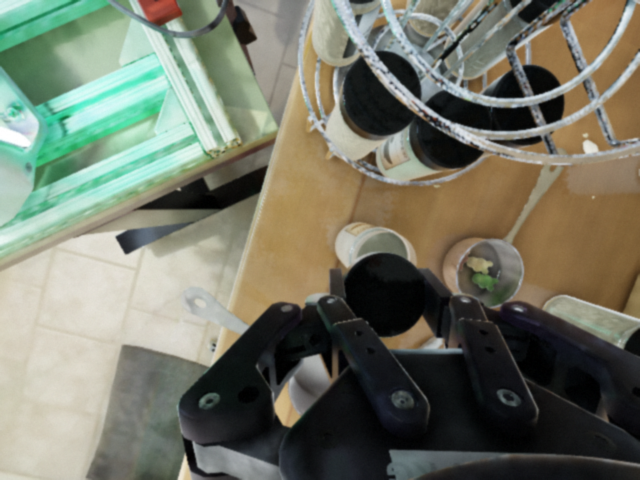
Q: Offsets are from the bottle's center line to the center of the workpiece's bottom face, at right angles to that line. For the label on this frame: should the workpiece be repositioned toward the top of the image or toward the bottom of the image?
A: Top
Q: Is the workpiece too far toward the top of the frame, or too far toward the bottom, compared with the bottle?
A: Too far toward the bottom
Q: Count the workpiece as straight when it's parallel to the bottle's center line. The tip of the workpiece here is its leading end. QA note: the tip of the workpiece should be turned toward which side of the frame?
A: Left
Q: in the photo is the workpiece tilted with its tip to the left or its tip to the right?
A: right
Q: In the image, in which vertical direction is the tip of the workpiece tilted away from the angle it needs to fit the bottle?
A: Down
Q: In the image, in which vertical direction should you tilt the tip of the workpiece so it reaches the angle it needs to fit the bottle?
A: Up
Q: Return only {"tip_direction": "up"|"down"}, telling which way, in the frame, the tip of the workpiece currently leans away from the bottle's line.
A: {"tip_direction": "down"}
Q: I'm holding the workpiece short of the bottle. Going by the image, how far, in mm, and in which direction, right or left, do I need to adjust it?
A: 10.9 mm, right
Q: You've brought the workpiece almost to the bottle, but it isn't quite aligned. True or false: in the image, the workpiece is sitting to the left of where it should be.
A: True
